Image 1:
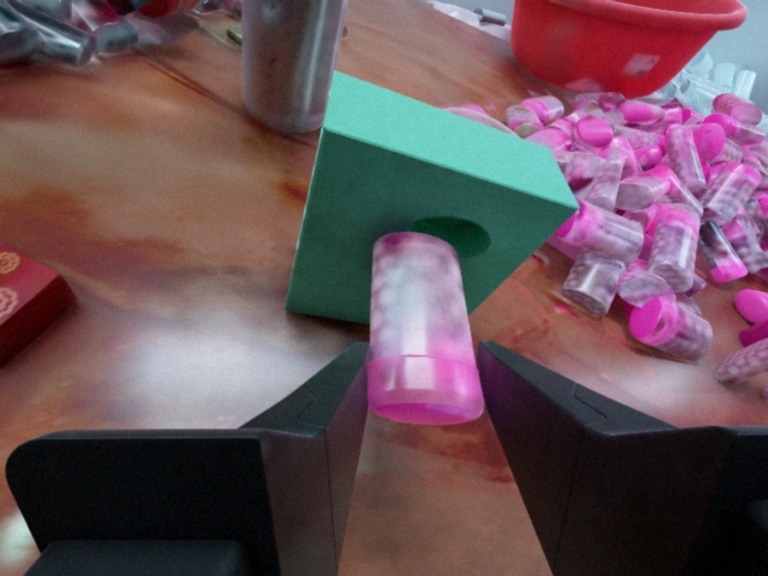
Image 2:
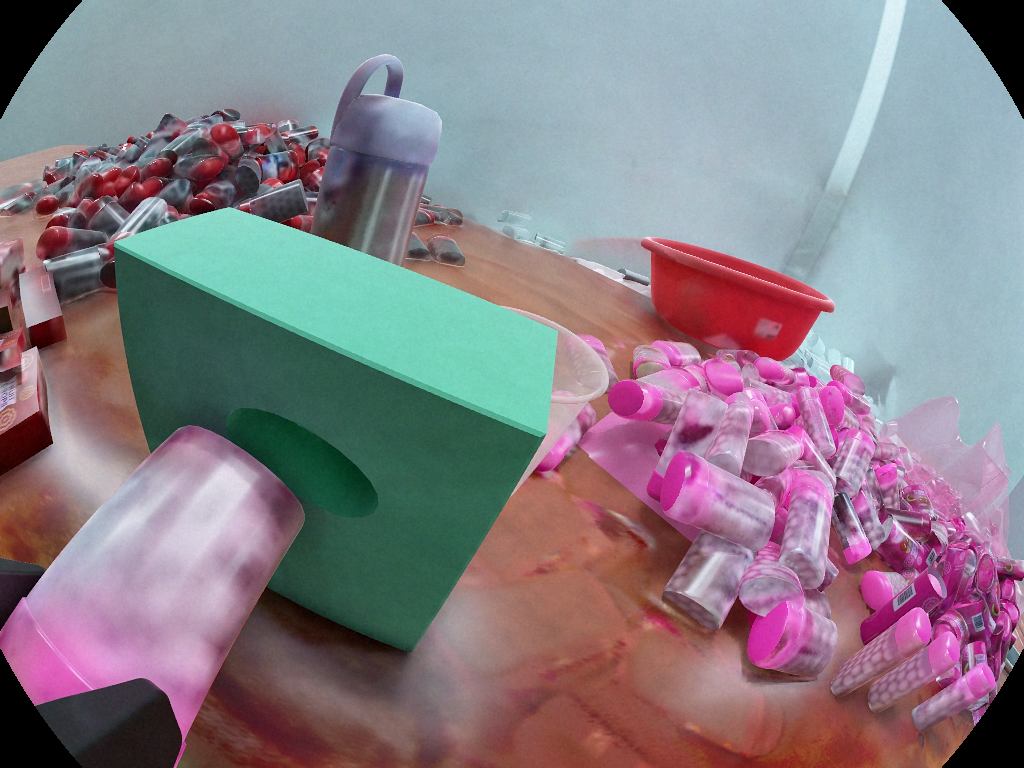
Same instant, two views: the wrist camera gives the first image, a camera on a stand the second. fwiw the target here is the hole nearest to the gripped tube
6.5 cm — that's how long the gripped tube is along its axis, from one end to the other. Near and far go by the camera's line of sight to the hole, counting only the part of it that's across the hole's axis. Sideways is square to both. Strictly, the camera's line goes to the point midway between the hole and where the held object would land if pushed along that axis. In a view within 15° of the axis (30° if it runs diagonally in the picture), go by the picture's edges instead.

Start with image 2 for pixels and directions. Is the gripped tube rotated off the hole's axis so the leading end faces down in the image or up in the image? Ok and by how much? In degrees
1° up
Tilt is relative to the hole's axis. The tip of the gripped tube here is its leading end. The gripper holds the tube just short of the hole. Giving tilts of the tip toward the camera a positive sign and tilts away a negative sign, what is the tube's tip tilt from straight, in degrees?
+2°
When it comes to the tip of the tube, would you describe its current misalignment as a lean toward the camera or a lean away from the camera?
Toward
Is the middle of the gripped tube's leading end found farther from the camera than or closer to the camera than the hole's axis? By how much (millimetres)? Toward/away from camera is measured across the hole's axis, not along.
11.0 mm farther
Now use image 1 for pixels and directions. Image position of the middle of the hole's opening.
(450,237)
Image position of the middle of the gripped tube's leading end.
(417,249)
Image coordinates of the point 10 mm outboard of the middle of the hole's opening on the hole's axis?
(453,255)
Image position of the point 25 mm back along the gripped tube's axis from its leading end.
(421,302)
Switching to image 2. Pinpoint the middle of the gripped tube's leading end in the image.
(236,471)
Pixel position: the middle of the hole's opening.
(295,462)
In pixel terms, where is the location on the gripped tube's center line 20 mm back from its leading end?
(178,543)
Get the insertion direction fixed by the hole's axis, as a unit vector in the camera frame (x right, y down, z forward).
[0.14, -0.49, 0.86]
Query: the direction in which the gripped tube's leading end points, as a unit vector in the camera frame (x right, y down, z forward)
[0.16, -0.52, 0.84]
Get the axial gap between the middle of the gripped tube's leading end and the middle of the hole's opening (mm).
5.0
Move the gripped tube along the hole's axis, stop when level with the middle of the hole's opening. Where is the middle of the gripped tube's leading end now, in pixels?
(249,456)
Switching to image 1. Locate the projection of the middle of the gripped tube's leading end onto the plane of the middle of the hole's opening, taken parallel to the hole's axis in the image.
(416,240)
